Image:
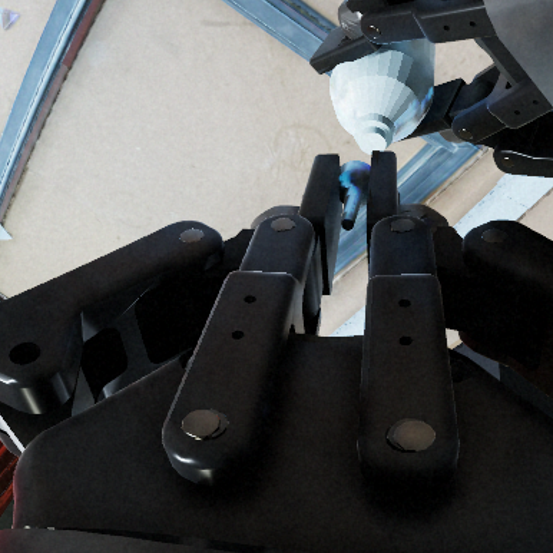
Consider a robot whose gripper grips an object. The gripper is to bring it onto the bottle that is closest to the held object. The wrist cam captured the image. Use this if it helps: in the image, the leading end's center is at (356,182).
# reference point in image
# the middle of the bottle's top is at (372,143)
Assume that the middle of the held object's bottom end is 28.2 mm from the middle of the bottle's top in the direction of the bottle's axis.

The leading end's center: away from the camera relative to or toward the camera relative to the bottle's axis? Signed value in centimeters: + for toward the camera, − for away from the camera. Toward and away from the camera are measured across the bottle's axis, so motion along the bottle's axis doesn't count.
0.6
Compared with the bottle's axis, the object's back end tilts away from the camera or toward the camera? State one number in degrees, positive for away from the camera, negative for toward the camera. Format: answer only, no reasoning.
-22
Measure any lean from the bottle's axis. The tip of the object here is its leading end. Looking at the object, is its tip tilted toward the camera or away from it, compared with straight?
away
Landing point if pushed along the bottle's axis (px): (364,126)
